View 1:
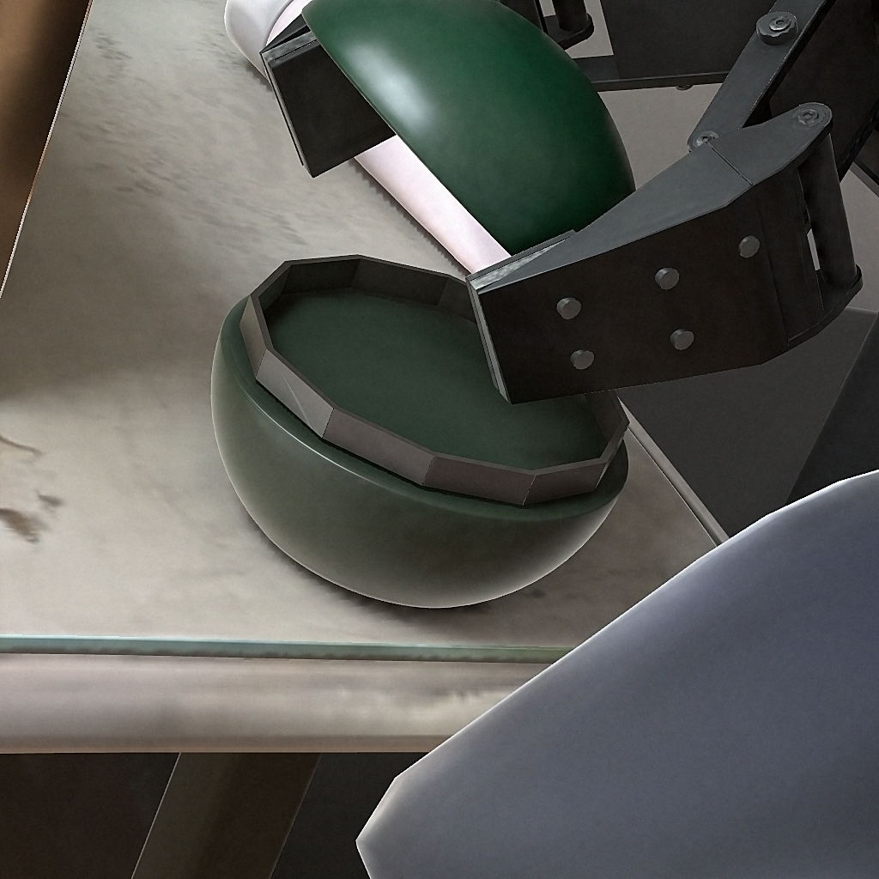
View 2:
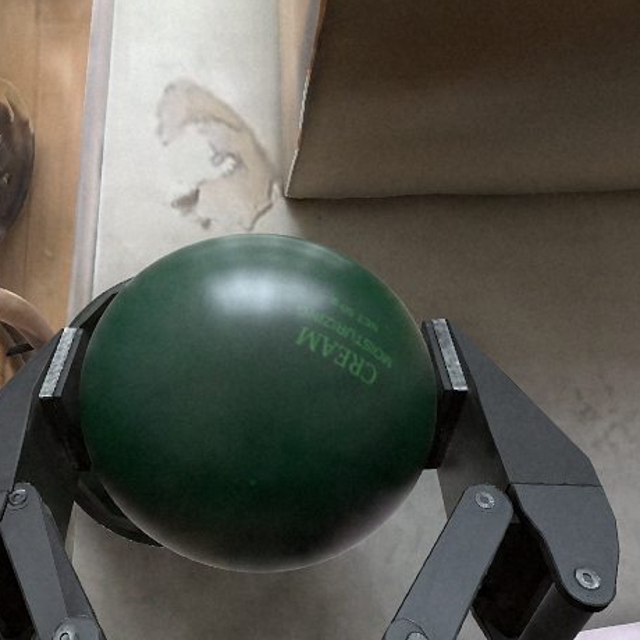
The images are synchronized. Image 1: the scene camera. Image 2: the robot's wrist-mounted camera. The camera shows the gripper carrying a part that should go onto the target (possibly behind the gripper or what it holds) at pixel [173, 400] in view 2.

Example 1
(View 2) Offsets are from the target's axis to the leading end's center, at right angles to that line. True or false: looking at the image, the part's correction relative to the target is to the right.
False

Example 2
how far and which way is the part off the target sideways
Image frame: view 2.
20.9 mm right

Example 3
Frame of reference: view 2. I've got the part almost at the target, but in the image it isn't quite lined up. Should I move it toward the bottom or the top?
top

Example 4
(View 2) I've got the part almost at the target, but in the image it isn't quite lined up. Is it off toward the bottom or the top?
bottom

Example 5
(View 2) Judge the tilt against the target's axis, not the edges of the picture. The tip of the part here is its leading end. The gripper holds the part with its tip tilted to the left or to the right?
The tip is tilted to the right.

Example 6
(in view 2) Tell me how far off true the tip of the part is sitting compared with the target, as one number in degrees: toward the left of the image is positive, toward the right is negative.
-2°

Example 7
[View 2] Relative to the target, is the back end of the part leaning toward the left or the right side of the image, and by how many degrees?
Toward the left side, 2 degrees

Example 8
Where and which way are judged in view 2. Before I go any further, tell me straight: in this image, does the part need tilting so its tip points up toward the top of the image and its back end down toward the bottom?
No

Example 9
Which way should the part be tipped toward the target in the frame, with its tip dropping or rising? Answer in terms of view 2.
dropping
